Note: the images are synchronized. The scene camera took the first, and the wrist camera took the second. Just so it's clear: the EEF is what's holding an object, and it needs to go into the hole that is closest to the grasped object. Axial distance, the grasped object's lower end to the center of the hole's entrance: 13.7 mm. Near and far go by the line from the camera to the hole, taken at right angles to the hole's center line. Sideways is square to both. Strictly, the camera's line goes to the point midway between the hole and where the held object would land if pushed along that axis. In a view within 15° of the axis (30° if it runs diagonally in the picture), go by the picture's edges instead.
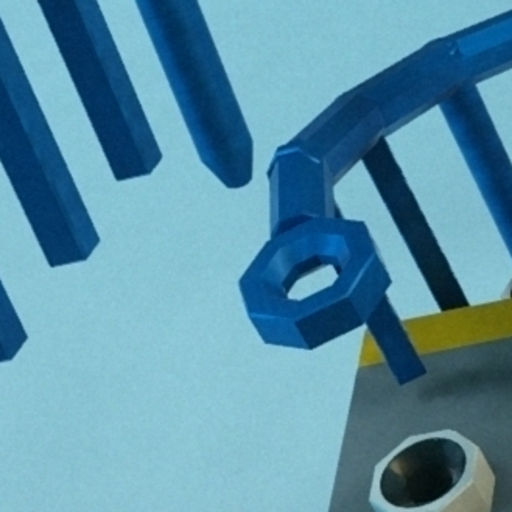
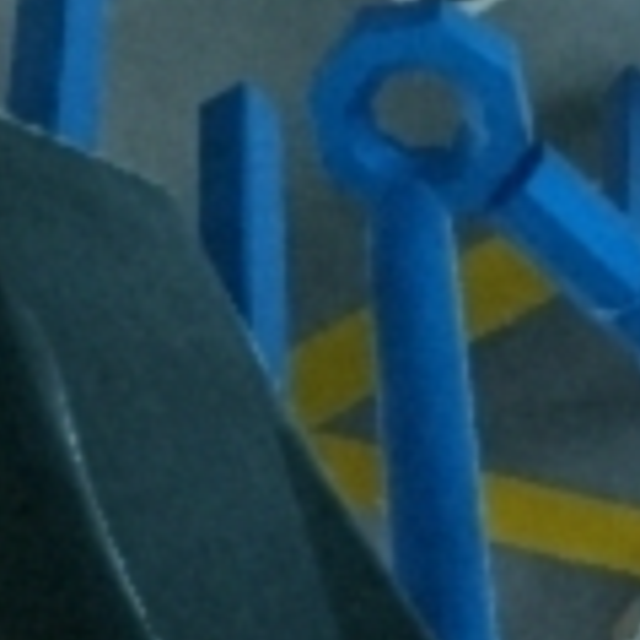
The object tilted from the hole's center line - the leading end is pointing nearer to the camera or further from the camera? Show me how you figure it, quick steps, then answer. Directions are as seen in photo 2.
If it were straight, the object would be seen about 28° from end-on
It's seen about 41° from end-on
Its rear end leans 41 - 28 = 13° further from the camera, so its leading end points nearer to the camera
=> nearer

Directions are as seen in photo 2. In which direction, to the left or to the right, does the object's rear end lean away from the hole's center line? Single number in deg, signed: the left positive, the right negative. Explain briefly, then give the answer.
Leading end at (405,189)
30 mm back along its center line: (434,518)
If it were straight, that would be at (365,424)
The difference has a component of 84.2 px to the right
At about 16.6 px/mm, that's 84.2 / 16.6 = 5.1 mm
Its rear end leans asin(5.1 / 30) = 10° that way, so its leading end points to the left
=> -10

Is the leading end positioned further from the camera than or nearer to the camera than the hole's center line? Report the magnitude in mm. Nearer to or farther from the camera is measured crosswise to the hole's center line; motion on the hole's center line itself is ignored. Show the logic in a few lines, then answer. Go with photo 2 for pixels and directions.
Photo 2: leading end at (405,189), hole at (415,123)
Photo 1: leading end at (240,184), hole at (306,266)
Let g be the gap along the axis, d the offset away from photo 2's camera, and s the offset to the right in photo 2
s ≈ 0.1 mm
In photo 2 it looks 4.6 mm out along the axis: 0.45 g + 0.89 d = 4.6
In photo 1 it looks 11.0 mm out along the axis: 0.82 g + 0.18 d + 0.54 s = 11.0
Solving: g = 13.7 mm, d = -1.8 mm
=> nearer, 1.8 mm
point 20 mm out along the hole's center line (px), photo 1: (226,129)
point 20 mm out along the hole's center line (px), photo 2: (393,254)
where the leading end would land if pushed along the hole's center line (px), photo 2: (419,103)
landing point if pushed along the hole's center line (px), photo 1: (294,276)

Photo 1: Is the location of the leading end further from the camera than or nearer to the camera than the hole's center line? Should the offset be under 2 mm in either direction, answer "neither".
neither
